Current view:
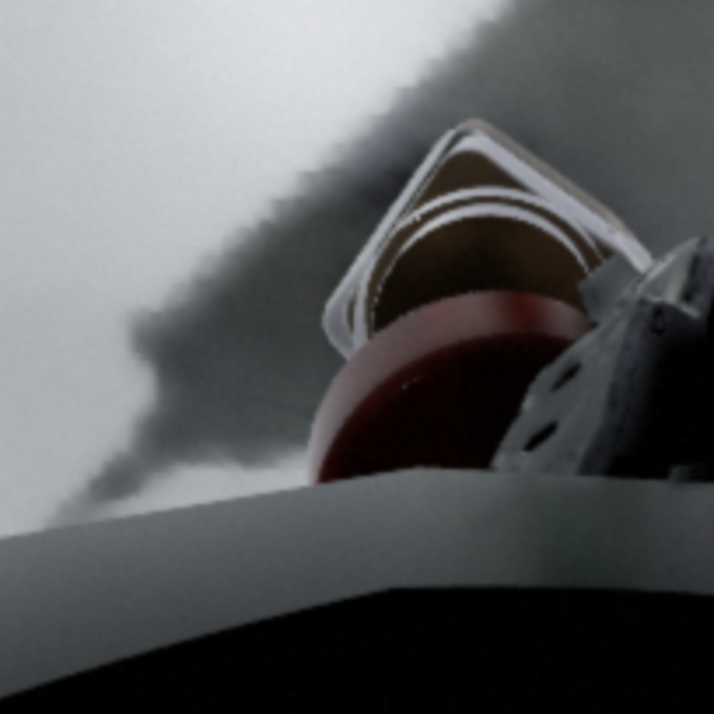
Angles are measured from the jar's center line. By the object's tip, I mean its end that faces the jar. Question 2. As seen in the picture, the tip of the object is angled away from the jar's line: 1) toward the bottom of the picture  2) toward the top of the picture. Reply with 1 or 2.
2

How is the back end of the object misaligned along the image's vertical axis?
Tilted down

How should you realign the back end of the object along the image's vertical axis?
Tilt it up

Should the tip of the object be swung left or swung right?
It should be swung right.

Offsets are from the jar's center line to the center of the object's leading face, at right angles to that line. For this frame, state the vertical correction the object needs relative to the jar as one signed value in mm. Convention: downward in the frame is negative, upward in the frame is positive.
+11.7 mm

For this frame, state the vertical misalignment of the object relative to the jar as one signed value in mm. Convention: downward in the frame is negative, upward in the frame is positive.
-11.7 mm

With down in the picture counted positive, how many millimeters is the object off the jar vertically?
11.7 mm
